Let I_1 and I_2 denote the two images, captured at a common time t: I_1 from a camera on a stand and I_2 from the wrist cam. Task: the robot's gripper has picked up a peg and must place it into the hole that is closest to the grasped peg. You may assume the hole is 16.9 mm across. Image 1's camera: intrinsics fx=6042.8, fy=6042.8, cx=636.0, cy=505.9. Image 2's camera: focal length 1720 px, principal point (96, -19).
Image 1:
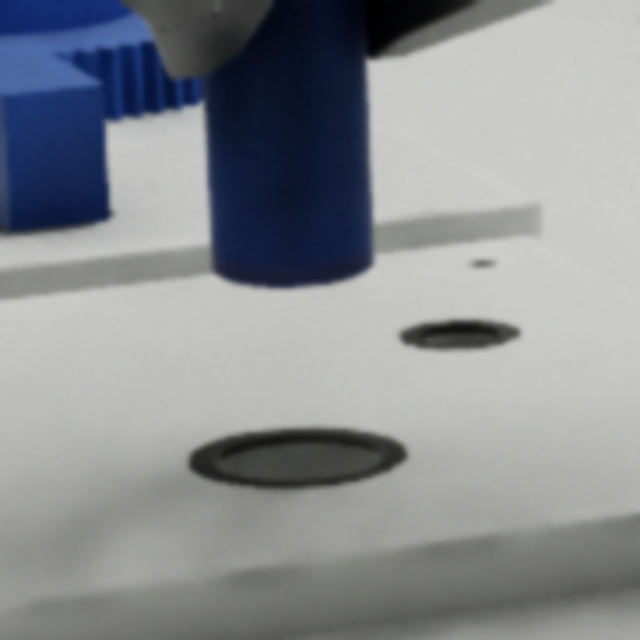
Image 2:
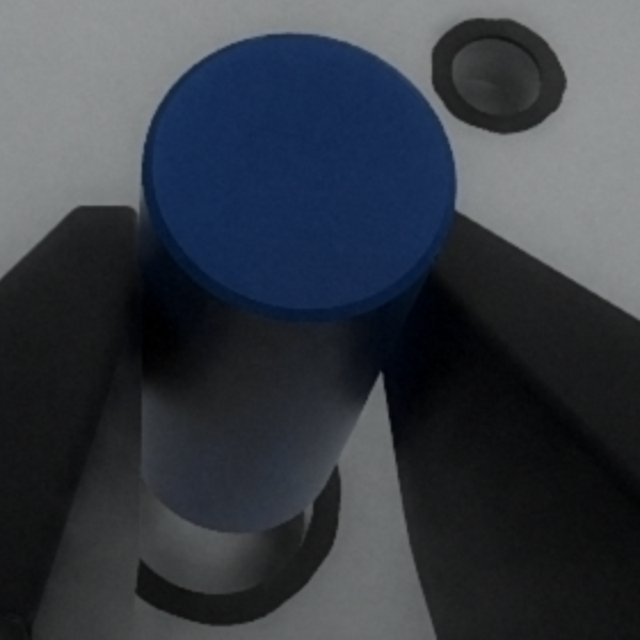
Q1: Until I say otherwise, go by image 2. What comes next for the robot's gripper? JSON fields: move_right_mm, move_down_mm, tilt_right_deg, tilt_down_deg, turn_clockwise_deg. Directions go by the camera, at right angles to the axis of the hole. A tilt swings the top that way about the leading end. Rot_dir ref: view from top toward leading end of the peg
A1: {"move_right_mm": -0.4, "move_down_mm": 0.2, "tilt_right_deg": 0, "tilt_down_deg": 0, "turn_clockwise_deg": 0}
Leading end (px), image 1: (293, 269)
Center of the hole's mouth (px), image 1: (298, 457)
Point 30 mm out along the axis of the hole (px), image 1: (284, 165)
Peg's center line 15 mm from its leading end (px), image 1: (286, 121)
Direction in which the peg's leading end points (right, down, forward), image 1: [0.03, 0.96, 0.28]
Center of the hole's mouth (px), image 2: (213, 490)
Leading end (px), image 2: (233, 426)
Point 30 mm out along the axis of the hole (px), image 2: (237, 388)
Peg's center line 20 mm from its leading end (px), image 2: (253, 345)
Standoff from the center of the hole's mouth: 19.3 mm
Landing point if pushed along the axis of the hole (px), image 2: (218, 487)
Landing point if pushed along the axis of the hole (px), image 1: (302, 456)
